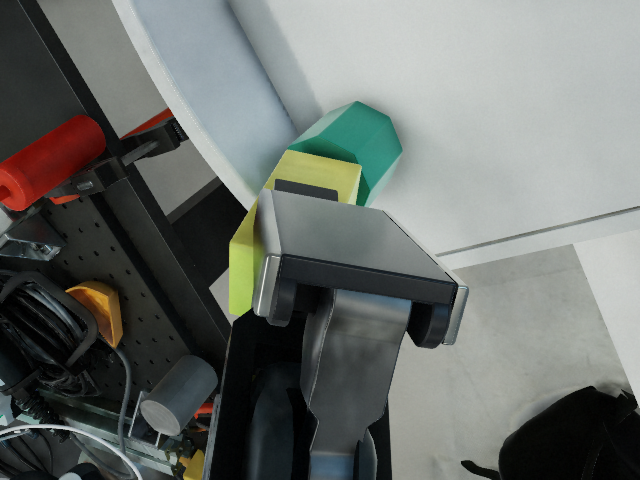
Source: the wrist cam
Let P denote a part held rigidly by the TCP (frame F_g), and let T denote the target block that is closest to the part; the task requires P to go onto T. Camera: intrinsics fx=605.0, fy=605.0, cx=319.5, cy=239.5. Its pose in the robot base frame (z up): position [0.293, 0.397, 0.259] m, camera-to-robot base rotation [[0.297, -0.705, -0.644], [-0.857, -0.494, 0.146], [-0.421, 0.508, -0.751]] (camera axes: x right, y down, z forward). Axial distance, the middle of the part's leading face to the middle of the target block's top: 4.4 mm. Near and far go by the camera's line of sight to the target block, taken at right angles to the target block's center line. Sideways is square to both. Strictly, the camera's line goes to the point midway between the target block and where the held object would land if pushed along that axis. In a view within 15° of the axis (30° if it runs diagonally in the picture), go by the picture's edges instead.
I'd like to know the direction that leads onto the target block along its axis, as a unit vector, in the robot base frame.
[0.00, 0.00, -1.00]
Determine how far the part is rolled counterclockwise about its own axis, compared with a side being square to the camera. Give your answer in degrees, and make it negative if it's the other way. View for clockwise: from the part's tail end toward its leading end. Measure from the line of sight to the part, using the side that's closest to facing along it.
15.2
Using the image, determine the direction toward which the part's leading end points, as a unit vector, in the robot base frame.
[-0.03, 0.19, -0.98]
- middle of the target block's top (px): [324, 184]
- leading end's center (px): [320, 189]
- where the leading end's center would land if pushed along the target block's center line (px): [324, 184]
